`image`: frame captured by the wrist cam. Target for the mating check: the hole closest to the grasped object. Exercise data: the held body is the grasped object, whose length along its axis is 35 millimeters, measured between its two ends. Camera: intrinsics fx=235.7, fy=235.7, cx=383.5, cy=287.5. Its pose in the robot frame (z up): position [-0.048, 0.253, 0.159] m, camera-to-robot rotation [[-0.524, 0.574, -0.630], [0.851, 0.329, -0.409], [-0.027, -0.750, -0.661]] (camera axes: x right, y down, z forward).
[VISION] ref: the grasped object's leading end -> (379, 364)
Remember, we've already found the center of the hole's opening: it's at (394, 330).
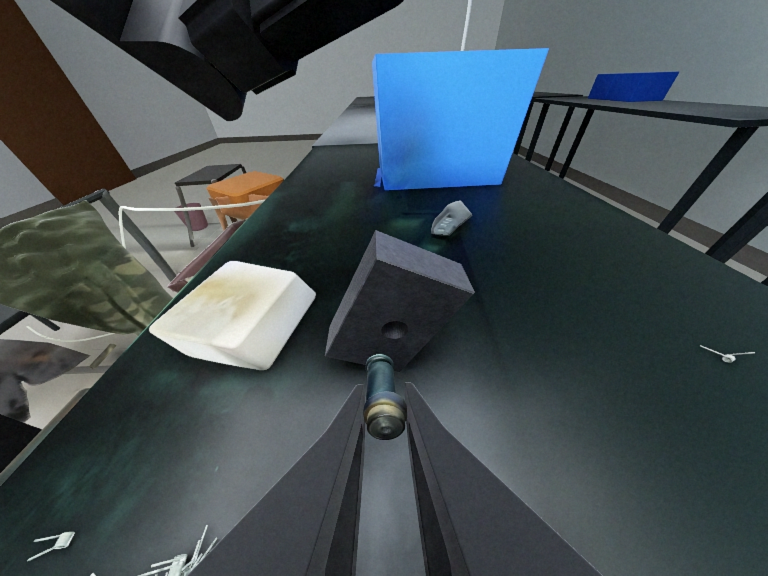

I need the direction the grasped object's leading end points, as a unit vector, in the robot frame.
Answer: [-0.79, -0.54, -0.28]
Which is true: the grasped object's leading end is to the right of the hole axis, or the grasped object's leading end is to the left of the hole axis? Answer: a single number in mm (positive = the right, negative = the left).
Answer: -10
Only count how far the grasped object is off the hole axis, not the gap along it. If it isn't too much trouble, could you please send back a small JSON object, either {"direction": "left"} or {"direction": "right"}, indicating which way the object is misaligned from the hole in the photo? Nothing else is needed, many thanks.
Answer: {"direction": "left"}
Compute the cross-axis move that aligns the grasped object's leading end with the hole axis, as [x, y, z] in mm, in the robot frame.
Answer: [-5.4, 8.0, -0.7]
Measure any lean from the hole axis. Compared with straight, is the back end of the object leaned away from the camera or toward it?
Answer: Toward the camera
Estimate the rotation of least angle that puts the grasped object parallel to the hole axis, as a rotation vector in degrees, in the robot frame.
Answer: [-9, 13, 0]
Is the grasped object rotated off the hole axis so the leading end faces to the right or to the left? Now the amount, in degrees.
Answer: 0 degrees
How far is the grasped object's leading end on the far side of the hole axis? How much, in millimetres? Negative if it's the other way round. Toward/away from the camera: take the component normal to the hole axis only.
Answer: -1
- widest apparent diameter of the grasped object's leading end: 28 px
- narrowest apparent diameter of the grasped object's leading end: 21 px
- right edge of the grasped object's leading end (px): (393, 363)
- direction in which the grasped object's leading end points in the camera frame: [-0.04, -0.42, 0.91]
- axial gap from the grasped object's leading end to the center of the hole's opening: 22 mm
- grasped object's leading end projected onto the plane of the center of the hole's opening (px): (378, 330)
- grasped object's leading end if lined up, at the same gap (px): (398, 364)
